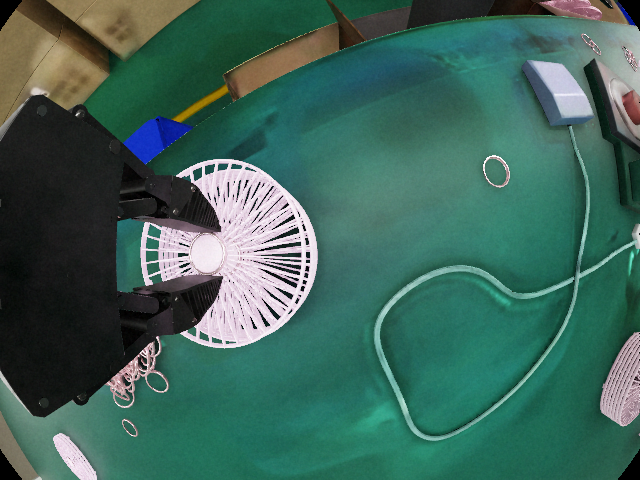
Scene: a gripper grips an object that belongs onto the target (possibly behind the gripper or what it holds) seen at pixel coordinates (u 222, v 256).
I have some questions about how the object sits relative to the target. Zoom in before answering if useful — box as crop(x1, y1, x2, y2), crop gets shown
crop(60, 90, 330, 360)
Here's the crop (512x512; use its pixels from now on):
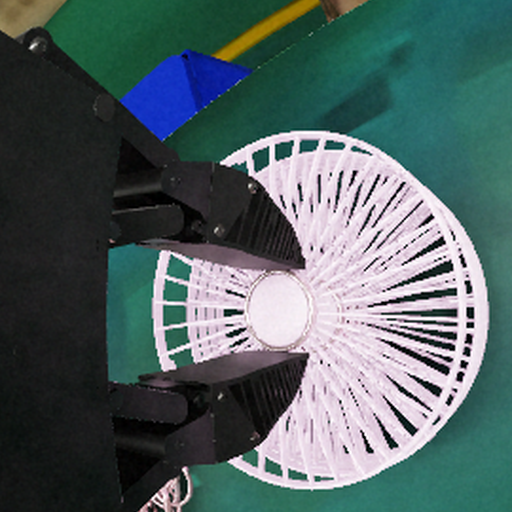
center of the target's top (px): (308, 315)
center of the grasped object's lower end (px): (292, 310)
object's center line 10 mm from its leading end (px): (279, 310)
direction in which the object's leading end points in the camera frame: [0.10, 0.04, 0.99]
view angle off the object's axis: 29°
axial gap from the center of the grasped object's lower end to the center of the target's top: 9.2 mm
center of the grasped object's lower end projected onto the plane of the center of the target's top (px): (302, 310)
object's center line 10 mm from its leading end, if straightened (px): (279, 310)
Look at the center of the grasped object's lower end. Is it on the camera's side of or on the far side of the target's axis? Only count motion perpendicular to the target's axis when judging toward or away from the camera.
far side
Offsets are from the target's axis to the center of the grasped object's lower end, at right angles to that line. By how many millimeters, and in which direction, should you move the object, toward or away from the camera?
2.4 mm toward the camera
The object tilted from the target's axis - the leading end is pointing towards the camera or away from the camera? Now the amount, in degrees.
0°
